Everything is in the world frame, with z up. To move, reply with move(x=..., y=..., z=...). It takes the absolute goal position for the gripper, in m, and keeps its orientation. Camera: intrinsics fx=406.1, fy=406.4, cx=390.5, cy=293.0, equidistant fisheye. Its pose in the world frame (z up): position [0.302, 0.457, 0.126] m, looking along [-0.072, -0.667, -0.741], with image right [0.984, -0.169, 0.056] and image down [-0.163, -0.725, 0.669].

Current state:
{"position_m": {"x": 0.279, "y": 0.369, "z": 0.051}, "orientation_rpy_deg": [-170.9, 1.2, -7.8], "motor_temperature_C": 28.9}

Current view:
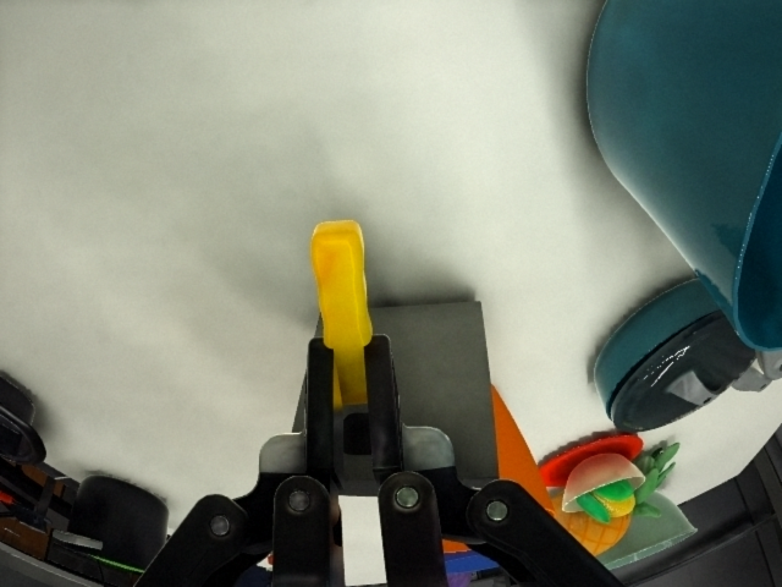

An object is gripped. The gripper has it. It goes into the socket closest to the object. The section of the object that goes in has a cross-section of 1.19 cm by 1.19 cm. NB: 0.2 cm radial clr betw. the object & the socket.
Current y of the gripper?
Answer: 0.369
